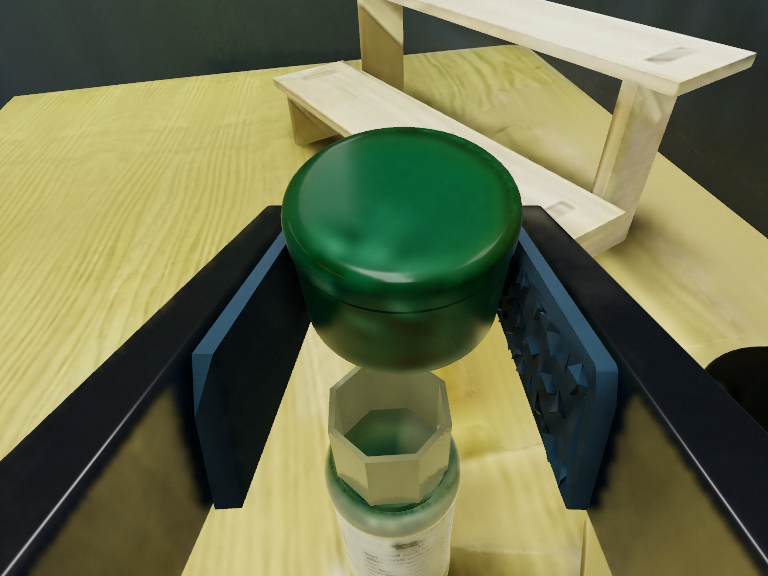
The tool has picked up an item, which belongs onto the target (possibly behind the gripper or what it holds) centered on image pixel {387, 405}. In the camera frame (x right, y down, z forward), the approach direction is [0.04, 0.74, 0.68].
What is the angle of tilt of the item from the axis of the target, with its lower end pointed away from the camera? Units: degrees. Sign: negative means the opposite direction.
10

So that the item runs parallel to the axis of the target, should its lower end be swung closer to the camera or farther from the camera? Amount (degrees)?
Closer, 10°

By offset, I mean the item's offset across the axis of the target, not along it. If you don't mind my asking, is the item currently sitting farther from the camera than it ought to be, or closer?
farther

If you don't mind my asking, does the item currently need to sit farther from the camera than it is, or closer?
closer

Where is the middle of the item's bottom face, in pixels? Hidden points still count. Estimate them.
(401, 290)

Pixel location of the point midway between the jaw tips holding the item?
(402, 254)

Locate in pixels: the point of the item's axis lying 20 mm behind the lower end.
(400, 209)

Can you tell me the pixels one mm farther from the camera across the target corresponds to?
3.8

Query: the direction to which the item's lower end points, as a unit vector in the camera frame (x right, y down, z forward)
[0.04, 0.61, 0.79]

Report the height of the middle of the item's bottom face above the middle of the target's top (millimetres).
33 mm

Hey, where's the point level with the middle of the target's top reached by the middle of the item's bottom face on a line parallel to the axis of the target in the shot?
(403, 397)
